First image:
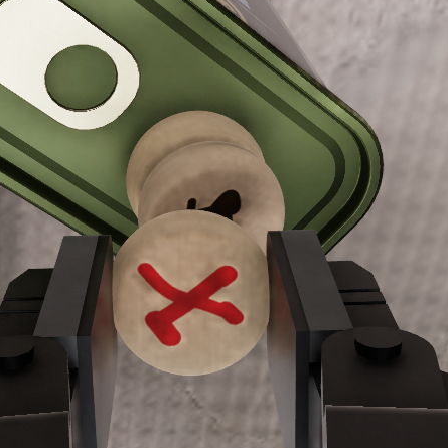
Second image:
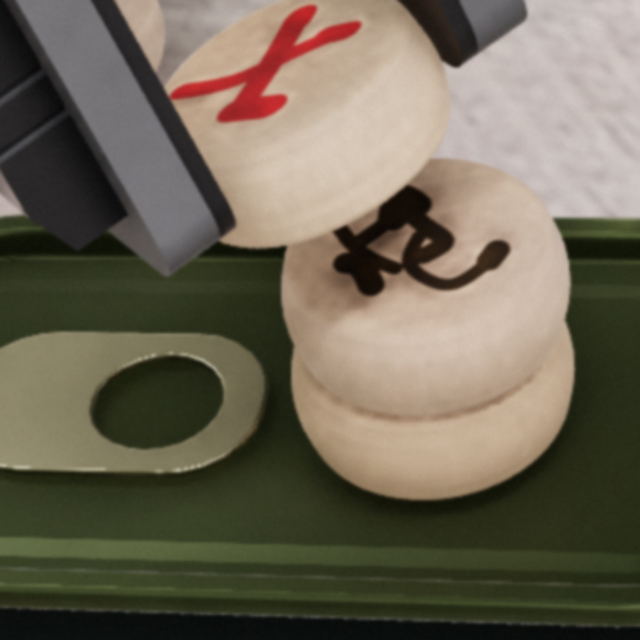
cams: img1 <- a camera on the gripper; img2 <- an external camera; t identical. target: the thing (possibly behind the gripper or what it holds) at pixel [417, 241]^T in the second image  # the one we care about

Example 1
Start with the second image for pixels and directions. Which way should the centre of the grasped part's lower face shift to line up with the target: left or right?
Right

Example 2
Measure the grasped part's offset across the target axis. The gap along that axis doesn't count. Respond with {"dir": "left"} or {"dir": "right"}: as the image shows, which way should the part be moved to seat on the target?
{"dir": "right"}

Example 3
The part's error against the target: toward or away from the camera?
Toward

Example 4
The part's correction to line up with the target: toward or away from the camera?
Away

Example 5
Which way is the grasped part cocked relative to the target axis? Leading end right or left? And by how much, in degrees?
Right, 14.8°

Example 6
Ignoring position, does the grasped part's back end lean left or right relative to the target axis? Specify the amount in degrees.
Left, 14.8°

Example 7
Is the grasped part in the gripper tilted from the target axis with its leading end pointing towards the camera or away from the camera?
Towards

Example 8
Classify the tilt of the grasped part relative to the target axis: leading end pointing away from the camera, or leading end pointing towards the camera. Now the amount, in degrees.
Towards, 9.8°
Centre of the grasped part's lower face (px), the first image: [190, 280]
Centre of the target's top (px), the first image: [217, 229]
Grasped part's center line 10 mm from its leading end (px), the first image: [190, 305]
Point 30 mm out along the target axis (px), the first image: [259, 344]
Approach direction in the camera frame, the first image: [-0.17, -0.52, 0.84]
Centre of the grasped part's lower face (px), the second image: [326, 163]
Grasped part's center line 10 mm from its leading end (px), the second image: [274, 68]
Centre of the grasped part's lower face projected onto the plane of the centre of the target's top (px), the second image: [349, 278]
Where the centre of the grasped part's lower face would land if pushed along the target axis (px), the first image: [176, 233]
